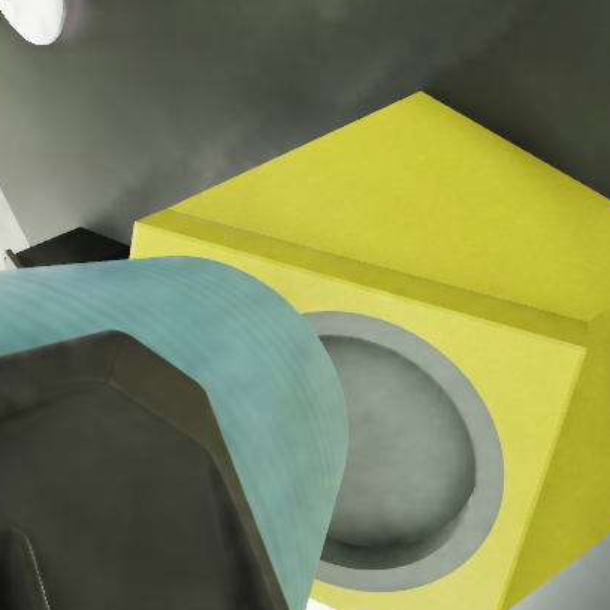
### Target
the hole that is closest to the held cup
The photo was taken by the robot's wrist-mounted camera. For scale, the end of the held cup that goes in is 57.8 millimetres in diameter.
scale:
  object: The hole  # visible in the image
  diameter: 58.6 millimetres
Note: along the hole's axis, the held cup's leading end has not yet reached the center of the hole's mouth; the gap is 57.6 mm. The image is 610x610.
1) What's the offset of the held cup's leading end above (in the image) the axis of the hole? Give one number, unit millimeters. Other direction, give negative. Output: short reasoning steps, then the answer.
Leading end at (194, 407), hole at (343, 454)
Gap along the axis ≈ 57.6 mm
Pushed straight in, it lands at (292, 316)
Its miss has a component of 127.9 px up in the image
Scale that way ≈ 3.99 px/mm
Offset = 127.9 / 3.99 = 32.1 mm
Answer: 32.1

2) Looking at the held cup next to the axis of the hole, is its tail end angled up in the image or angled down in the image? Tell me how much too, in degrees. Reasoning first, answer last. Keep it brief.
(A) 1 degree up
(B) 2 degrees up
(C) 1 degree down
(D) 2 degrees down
Leading end at (194, 407)
10 mm back along its center line: (169, 428)
If it were straight, that would be at (170, 430)
The difference has a component of 1.6 px up in the image
At about 5.57 px/mm, that's 1.6 / 5.57 = 0.3 mm
Its tail end leans asin(0.3 / 10) = 2° that way, so its leading end points down in the image
Answer: B

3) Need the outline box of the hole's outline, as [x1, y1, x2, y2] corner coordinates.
[226, 335, 476, 570]

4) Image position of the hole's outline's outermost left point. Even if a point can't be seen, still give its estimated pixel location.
(225, 429)

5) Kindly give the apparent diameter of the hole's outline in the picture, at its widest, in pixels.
263 px

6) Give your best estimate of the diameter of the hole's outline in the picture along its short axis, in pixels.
219 px

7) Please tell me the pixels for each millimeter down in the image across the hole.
3.9

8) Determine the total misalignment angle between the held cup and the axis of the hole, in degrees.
2 degrees
